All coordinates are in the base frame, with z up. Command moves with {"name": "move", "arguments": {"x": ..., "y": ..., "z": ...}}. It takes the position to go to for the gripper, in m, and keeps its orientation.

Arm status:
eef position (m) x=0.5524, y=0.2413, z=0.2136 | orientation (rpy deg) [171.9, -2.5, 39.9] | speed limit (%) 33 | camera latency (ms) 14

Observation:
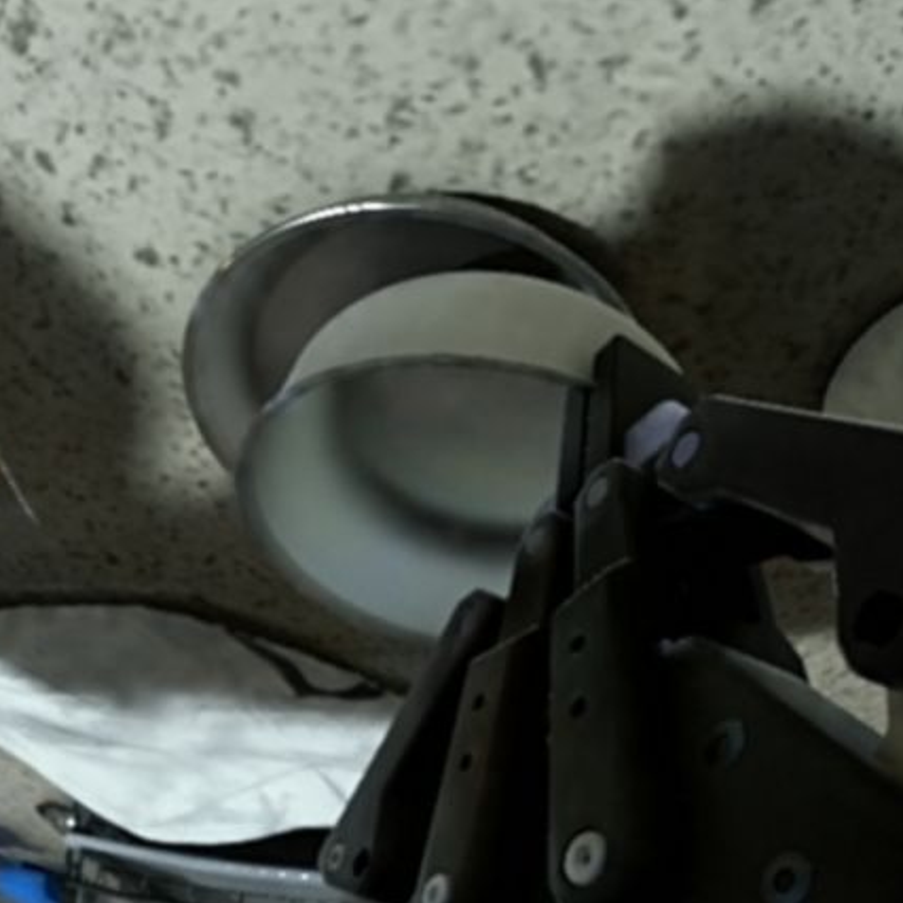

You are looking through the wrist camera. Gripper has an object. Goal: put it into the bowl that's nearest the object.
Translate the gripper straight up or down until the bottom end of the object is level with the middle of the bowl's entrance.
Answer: {"name": "move", "arguments": {"x": 0.5524, "y": 0.2413, "z": 0.2015}}
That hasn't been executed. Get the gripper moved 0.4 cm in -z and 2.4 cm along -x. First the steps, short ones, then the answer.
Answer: Now at x=0.5524, y=0.2413, z=0.2136
Move by x=-0.0240, y=0.0000, z=-0.0040
x: 0.5524 - 0.0240 = 0.5284
y: 0.2413 + 0.0000 = 0.2413
z: 0.2136 - 0.0040 = 0.2096
Final answer: {"name": "move", "arguments": {"x": 0.5284, "y": 0.2413, "z": 0.2096}}
